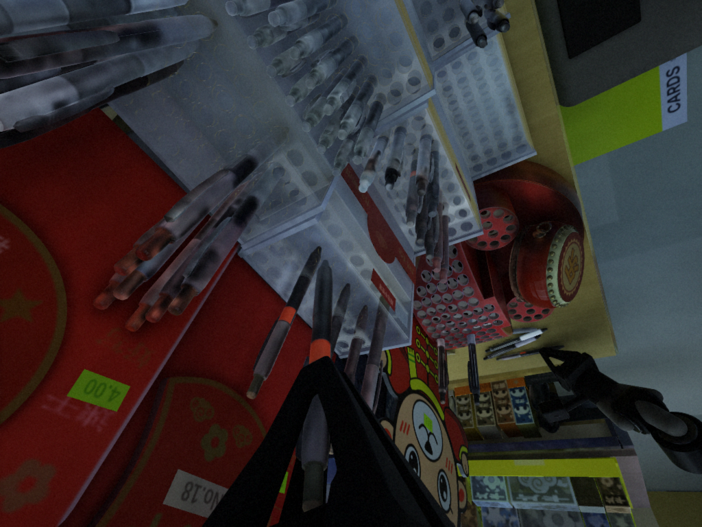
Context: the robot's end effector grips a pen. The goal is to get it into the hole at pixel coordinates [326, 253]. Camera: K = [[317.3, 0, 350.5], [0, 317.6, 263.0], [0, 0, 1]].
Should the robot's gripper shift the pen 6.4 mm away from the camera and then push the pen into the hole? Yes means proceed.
No. Tilt the pen's back end 9° left and 11° away from the camera, pivoting on its leading end. Then make that move, and slide it straight in.
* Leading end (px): (325, 261)
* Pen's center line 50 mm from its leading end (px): (322, 309)
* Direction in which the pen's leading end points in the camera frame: [-0.04, -0.55, 0.84]
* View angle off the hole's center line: 42°
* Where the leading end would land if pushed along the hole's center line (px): (330, 247)
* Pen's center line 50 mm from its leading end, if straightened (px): (305, 317)
